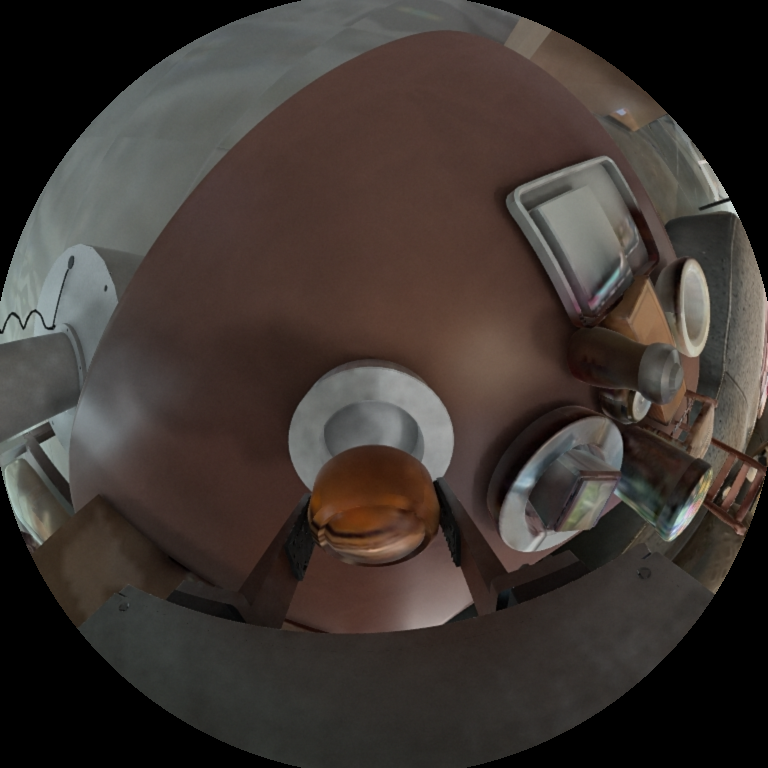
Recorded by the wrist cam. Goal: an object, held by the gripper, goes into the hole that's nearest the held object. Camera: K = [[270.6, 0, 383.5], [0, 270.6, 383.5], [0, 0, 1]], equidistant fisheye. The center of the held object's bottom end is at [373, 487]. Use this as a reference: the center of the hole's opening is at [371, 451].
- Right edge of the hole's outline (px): [424, 448]
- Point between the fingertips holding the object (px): [375, 505]
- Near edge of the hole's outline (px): [370, 399]
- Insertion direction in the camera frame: [-0.05, -0.24, 0.97]
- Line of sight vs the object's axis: 44 degrees
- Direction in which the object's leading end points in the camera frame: [-0.05, -0.38, 0.92]
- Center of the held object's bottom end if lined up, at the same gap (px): [372, 476]
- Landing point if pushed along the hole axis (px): [372, 460]

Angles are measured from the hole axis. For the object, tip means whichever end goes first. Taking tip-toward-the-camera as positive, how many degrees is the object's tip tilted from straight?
9 degrees

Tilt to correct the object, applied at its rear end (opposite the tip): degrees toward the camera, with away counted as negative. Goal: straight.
9°

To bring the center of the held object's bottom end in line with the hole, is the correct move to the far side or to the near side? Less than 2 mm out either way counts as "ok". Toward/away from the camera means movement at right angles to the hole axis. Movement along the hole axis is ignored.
Near side
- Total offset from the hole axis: 7.7 mm
